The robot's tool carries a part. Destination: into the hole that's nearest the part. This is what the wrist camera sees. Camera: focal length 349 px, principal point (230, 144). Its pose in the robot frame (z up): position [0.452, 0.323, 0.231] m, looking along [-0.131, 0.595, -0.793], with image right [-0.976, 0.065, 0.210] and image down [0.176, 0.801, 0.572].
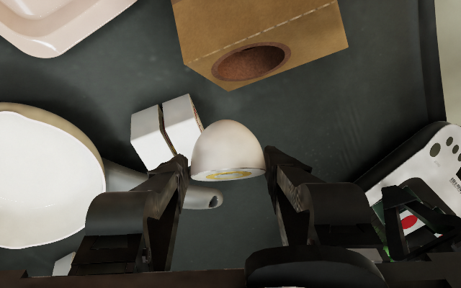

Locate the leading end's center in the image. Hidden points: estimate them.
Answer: (224, 120)

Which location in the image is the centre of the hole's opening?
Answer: (251, 63)

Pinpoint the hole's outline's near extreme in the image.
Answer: (249, 47)

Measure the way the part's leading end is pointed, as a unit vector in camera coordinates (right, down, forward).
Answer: [-0.08, -0.97, 0.23]

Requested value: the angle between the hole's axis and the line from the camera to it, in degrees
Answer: 66°

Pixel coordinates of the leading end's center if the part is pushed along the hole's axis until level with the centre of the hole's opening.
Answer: (213, 71)

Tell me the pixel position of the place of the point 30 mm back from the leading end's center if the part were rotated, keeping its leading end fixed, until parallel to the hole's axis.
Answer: (236, 175)

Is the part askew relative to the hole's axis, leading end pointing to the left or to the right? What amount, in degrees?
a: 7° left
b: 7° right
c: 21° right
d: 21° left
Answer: b

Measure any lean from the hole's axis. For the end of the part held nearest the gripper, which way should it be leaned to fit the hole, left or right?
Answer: right

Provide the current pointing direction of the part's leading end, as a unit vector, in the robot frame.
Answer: [-0.12, -0.64, -0.76]

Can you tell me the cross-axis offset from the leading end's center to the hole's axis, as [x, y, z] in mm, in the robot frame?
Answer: [-21.4, -1.8, 1.3]

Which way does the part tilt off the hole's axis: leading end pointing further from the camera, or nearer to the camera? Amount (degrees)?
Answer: Further, 2°

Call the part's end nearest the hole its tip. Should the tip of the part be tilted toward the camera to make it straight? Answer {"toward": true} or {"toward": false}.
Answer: {"toward": true}
